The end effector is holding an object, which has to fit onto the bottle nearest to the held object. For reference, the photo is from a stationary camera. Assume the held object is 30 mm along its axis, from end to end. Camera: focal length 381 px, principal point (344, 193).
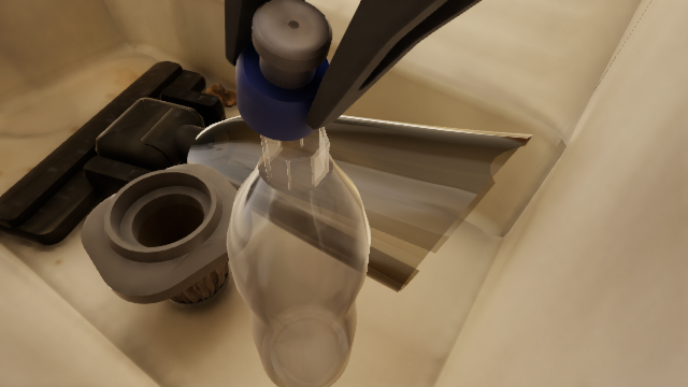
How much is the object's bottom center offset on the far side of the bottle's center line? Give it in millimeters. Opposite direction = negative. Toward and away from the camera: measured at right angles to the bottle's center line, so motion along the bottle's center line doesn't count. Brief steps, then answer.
Bottom at (282, 102), bottle at (294, 138)
Gap along the axis ≈ 7.9 mm
Pushed straight on, it lands at (284, 122)
Its miss has a component of 15.8 px away from the camera
Scale that way ≈ 2.14 px/mm
Offset = 15.8 / 2.14 = 7.4 mm
Answer: 7.4
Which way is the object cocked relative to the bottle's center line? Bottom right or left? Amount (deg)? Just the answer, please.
Left, 8°
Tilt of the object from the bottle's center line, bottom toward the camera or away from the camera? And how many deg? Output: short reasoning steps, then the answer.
If it were straight, the object would be seen about 54° from end-on
It's seen about 35° from end-on
Its top leans 54 - 35 = 19° toward the camera, so its bottom points away from the camera
Answer: Away, 19°
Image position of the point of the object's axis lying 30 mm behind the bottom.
(293, 24)
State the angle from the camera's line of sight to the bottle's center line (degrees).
48°
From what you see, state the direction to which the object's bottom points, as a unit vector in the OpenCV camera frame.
[-0.23, 0.37, 0.90]
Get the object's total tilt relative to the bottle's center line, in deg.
20°
